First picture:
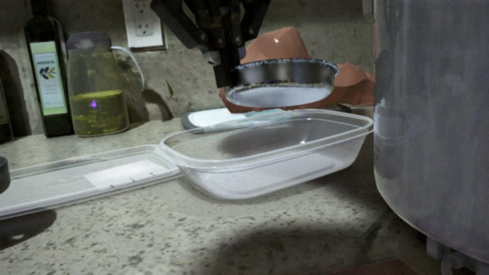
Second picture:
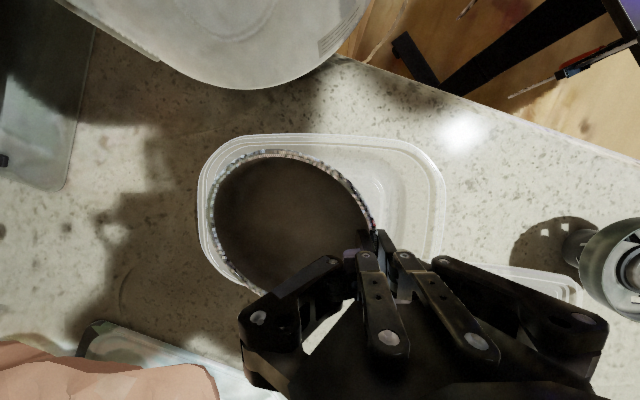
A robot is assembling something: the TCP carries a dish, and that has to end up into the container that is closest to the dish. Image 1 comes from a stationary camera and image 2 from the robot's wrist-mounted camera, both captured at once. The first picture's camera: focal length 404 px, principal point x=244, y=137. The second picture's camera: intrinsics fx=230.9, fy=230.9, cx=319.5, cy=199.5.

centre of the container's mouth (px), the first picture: x=269, y=130
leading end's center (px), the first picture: x=279, y=99
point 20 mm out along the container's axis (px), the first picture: x=267, y=112
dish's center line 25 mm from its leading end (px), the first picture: x=278, y=77
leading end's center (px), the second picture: x=297, y=223
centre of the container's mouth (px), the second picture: x=317, y=218
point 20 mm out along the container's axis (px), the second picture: x=316, y=223
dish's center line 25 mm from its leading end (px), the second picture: x=285, y=239
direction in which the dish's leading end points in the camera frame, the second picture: [0.25, -0.38, 0.89]
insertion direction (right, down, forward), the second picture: [0.06, -0.14, 0.99]
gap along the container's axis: 0.0327 m
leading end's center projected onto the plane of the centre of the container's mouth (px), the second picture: x=302, y=215
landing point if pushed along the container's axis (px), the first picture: x=281, y=128
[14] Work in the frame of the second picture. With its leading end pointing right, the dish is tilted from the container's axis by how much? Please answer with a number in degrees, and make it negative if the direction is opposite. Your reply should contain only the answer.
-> 11.5
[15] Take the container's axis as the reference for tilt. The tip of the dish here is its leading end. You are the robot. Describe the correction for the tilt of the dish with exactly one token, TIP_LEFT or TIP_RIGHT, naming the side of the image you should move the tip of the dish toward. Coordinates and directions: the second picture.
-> TIP_LEFT
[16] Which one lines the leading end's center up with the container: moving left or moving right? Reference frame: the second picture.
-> right
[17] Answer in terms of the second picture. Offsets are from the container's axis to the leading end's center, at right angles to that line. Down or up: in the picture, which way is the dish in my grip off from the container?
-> up
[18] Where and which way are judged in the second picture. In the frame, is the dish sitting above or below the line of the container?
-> Above
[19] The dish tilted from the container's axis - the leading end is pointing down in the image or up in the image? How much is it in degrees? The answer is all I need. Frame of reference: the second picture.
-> up, 14.9°
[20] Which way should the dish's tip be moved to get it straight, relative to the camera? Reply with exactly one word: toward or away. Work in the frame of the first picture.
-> away
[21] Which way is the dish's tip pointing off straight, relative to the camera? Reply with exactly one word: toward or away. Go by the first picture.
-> toward
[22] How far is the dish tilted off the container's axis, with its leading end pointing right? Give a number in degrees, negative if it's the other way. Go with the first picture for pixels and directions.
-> -0.3
